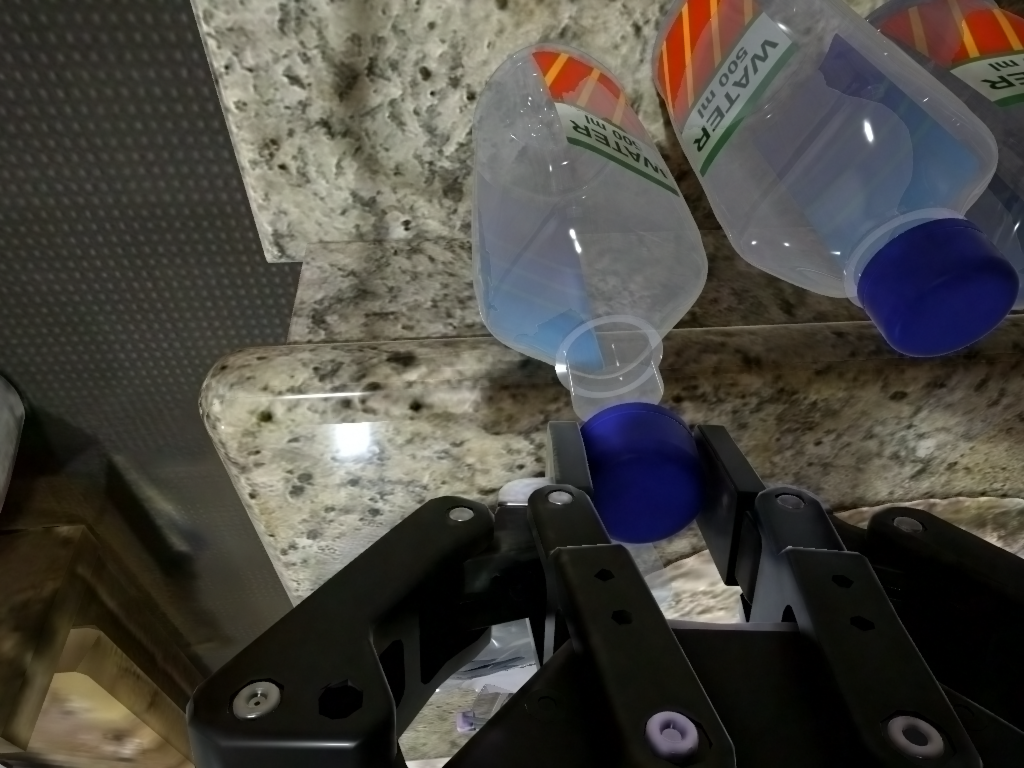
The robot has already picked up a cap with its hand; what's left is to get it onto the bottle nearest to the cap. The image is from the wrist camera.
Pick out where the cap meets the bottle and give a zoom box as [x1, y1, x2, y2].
[530, 340, 770, 580]
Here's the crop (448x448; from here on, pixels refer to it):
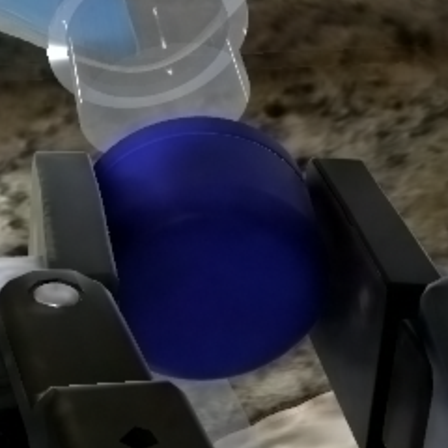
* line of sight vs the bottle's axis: 50°

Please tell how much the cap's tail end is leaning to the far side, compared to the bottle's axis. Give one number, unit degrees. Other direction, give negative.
-18

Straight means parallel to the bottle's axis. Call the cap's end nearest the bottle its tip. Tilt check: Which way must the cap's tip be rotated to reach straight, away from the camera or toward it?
The tip must be rotated 18° toward the camera.
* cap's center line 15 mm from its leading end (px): [206, 282]
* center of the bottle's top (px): [163, 105]
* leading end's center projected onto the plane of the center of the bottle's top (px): [162, 105]
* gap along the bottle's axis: 19.3 mm
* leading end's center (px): [190, 211]
